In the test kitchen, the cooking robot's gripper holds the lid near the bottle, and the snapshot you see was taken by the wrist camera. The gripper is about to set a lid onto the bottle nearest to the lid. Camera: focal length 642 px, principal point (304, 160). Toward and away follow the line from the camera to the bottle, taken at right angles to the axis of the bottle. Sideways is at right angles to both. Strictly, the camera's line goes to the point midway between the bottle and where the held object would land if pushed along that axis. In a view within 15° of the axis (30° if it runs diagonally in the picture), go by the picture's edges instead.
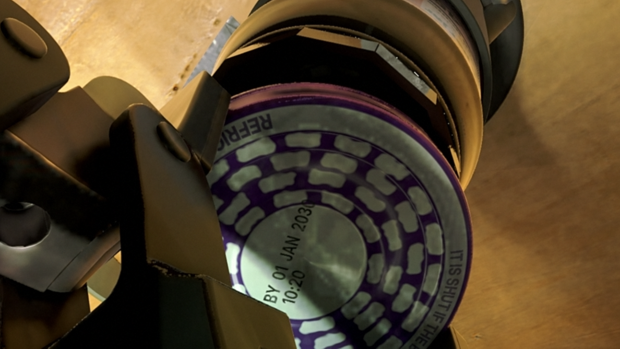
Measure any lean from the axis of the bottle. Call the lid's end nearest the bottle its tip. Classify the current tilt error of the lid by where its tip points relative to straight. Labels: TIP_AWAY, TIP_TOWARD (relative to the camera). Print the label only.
TIP_AWAY
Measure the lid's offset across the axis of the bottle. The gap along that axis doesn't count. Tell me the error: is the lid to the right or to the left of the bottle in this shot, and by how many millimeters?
To the right, 4 millimeters
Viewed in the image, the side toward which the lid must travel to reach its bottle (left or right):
Left
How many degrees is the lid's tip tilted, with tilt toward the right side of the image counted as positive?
-16°
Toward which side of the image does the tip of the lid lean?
Left
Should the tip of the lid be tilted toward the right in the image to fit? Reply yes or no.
yes
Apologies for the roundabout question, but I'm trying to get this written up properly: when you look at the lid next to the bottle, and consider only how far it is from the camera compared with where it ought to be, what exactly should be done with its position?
Move it closer to the camera
